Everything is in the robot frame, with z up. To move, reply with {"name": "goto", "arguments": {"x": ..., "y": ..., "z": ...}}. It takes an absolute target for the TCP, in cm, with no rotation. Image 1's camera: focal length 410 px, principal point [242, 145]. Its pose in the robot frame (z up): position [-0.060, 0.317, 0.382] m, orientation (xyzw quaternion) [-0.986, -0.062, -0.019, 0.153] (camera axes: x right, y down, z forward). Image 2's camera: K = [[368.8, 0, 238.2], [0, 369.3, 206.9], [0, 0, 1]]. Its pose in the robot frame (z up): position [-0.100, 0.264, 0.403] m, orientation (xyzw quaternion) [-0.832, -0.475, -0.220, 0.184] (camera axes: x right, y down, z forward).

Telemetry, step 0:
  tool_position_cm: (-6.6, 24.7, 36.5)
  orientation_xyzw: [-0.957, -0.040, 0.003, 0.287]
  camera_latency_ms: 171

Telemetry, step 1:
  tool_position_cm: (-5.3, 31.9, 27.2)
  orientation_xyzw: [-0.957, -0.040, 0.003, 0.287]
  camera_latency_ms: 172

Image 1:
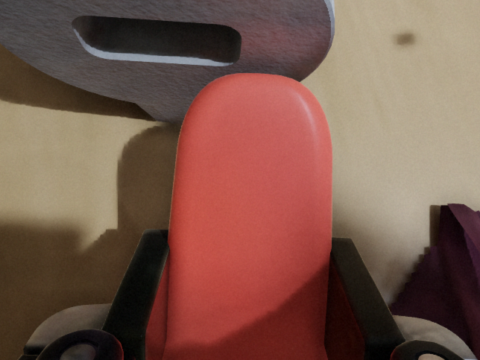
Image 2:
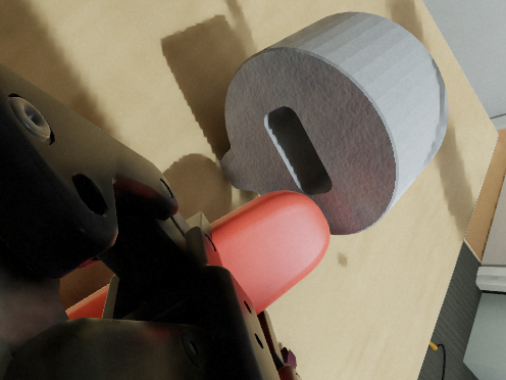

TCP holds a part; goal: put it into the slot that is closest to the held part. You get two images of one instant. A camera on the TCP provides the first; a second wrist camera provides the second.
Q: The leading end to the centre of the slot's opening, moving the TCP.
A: {"name": "goto", "arguments": {"x": -7.7, "y": 32.5, "z": 27.0}}
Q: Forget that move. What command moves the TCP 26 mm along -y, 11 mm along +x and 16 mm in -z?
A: {"name": "goto", "arguments": {"x": -4.2, "y": 29.3, "z": 25.6}}
